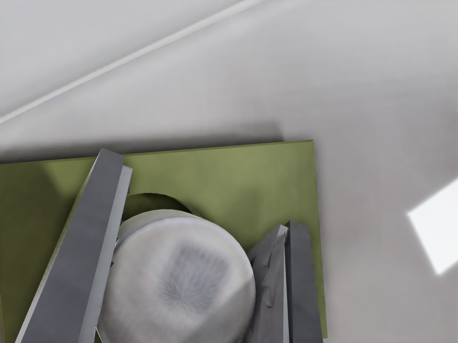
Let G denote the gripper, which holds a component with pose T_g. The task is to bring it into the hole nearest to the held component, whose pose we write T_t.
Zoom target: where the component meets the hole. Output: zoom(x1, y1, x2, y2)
zoom(30, 63, 310, 343)
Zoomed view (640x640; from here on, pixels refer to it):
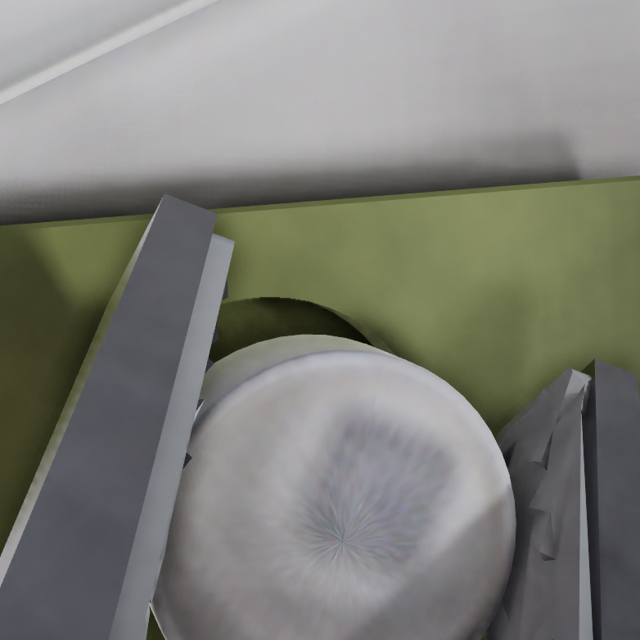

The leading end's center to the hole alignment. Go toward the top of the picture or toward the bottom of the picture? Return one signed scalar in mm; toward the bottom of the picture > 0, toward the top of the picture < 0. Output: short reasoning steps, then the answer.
Leading end at (303,504), hole at (267,468)
Gap along the axis ≈ 9.9 mm
Pushed straight in, it lands at (283,483)
Its miss has a component of 15.7 px toward the bottom of the picture
Scale that way ≈ 10.35 px/mm
Offset = 15.7 / 10.35 = 1.5 mm
Answer: -1.5

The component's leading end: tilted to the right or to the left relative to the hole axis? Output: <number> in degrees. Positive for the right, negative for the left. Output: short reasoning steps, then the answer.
Leading end at (303,504)
10 mm back along its center line: (330,530)
If it were straight, that would be at (327,531)
The difference has a component of 2.4 px to the right
At about 12.12 px/mm, that's 2.4 / 12.12 = 0.2 mm
Its rear end leans asin(0.2 / 10) = 1° that way, so its leading end points to the left
Answer: -1
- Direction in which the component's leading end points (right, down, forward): [-0.33, -0.01, 0.94]
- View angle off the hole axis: 15°
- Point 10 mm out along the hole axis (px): (287,489)
